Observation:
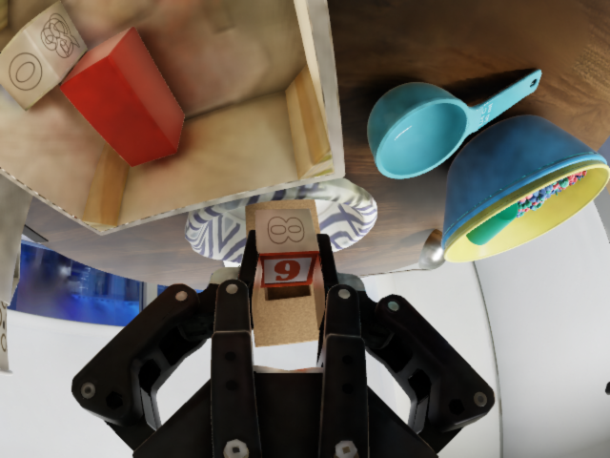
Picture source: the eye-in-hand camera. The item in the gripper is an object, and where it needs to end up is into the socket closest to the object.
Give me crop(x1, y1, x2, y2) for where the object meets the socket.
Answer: crop(240, 190, 360, 310)
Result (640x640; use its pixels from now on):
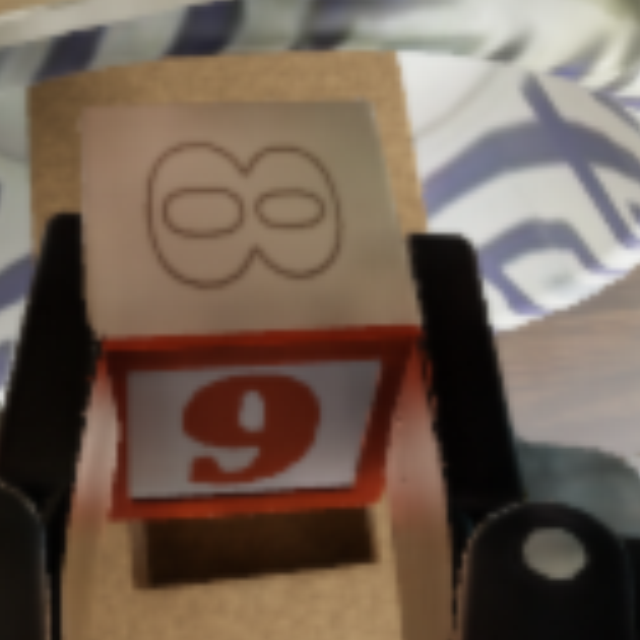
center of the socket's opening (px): (243, 455)
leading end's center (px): (225, 394)
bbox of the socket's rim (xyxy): [112, 323, 382, 591]
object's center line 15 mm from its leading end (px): (233, 306)
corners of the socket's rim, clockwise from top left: (112, 351), (348, 323), (382, 561), (134, 591)
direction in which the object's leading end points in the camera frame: [-0.12, 0.67, 0.74]
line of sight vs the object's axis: 34°

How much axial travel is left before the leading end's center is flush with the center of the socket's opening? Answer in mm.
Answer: Hard to tell when looking along the axis: roughly 10 to 28 mm. A side view would help.
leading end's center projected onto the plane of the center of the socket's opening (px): (241, 453)

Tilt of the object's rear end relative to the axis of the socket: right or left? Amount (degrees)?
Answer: 7° right

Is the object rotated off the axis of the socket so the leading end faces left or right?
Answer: left

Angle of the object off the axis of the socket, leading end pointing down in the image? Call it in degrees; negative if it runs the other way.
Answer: 18

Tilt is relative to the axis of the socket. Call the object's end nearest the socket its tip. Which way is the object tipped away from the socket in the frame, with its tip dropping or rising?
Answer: dropping

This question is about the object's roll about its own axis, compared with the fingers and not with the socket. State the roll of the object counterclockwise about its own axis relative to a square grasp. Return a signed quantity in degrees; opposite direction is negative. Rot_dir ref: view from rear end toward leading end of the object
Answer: 8
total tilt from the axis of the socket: 19°
